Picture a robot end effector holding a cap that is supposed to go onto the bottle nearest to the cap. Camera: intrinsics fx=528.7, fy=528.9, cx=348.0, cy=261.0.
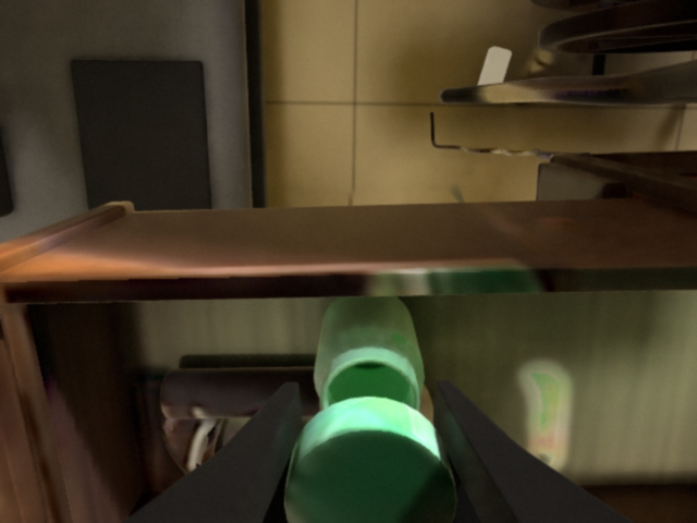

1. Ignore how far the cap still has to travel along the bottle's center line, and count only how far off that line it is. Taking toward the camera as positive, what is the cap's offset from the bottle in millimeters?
5.1 mm
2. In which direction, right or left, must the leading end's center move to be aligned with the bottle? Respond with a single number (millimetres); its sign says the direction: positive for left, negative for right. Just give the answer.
-0.5
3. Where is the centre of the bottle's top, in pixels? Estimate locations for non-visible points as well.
[369, 403]
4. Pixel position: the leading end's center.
[368, 464]
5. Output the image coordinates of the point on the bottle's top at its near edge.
[368, 357]
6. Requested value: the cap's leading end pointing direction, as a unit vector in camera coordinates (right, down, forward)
[0.01, -0.27, 0.96]
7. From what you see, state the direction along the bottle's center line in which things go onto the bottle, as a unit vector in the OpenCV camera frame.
[0.02, -0.28, 0.96]
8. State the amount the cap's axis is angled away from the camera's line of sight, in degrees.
37 degrees
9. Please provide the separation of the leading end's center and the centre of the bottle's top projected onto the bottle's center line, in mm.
29.7 mm
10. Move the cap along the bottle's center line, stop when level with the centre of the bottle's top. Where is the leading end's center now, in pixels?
[367, 385]
